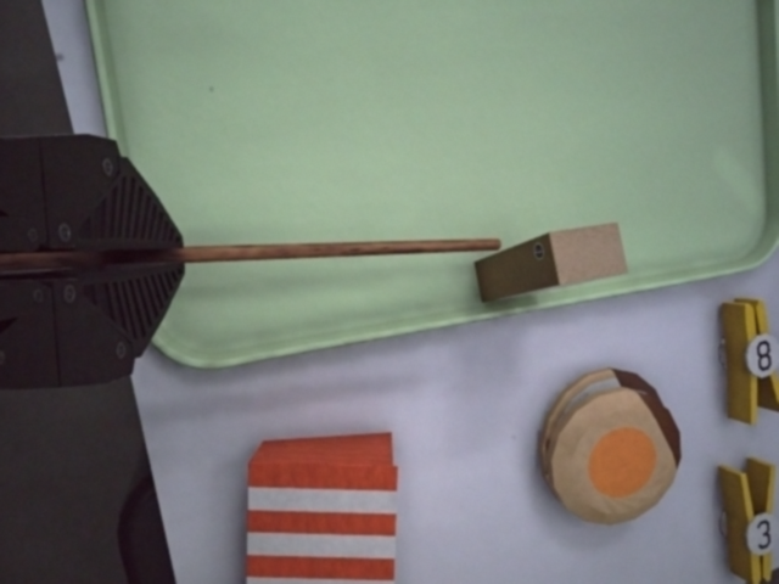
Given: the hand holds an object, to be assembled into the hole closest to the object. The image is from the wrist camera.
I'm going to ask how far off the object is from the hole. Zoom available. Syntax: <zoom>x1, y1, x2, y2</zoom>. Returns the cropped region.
<zoom>420, 170, 570, 320</zoom>
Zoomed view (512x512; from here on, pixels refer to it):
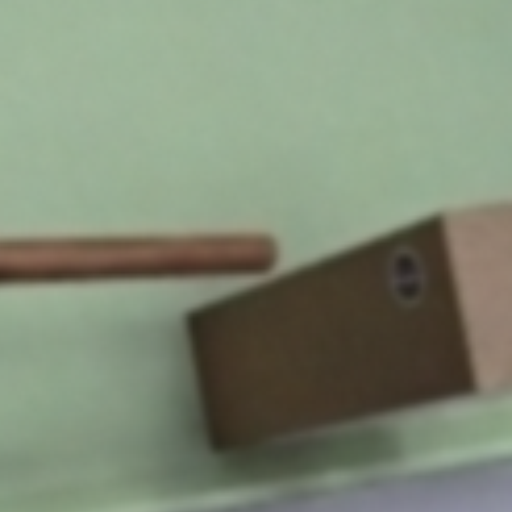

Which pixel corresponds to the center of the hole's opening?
(406, 277)

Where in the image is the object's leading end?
(270, 253)

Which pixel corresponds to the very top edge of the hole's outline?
(403, 252)

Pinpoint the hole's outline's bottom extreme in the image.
(409, 301)

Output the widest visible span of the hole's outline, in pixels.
50

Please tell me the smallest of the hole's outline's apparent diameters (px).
27

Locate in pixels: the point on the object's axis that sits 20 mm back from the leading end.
(124, 258)

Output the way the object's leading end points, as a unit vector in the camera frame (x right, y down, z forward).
[0.95, -0.06, 0.32]

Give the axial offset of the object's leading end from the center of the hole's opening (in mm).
13.7

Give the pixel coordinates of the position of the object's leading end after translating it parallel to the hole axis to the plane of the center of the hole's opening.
(366, 239)

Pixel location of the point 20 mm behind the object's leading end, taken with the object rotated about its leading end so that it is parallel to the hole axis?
(125, 274)

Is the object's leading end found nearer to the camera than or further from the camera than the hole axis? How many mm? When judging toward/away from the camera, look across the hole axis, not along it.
8.0 mm further

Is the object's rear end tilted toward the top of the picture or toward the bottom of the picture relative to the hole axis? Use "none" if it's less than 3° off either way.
Up

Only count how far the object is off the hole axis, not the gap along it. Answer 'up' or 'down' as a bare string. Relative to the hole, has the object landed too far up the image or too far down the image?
up

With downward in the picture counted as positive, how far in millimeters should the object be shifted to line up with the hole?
+5.4 mm

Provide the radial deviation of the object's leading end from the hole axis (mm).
9.6
